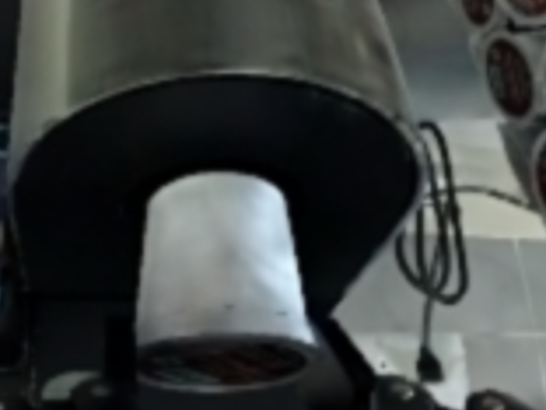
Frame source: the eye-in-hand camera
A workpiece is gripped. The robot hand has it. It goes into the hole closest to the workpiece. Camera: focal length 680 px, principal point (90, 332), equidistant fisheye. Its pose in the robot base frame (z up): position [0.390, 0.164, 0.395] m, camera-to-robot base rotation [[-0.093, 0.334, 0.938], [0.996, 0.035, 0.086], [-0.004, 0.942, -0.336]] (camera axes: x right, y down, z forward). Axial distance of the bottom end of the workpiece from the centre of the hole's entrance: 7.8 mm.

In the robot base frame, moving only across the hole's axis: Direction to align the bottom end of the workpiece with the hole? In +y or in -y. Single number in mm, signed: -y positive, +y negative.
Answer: -5
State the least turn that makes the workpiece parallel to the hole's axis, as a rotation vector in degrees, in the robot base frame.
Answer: [-2, -1, 0]
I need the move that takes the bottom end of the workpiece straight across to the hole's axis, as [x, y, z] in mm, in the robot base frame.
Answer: [17.7, 4.9, 0.0]
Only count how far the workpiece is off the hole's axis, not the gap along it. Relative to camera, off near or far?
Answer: Near
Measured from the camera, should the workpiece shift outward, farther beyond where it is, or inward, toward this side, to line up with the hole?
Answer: Outward
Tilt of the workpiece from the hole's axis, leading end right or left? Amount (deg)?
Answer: 2° right
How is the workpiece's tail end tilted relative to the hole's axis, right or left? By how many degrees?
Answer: 2° left
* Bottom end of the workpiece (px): (215, 202)
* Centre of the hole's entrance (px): (214, 211)
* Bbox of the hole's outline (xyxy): [120, 158, 307, 252]
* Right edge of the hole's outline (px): (308, 204)
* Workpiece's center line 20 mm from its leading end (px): (218, 271)
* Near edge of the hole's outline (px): (209, 158)
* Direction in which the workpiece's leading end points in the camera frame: [0.03, -0.95, 0.31]
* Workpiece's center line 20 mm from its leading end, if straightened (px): (221, 270)
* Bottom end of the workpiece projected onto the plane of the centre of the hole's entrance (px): (213, 177)
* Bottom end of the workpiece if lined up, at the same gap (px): (216, 234)
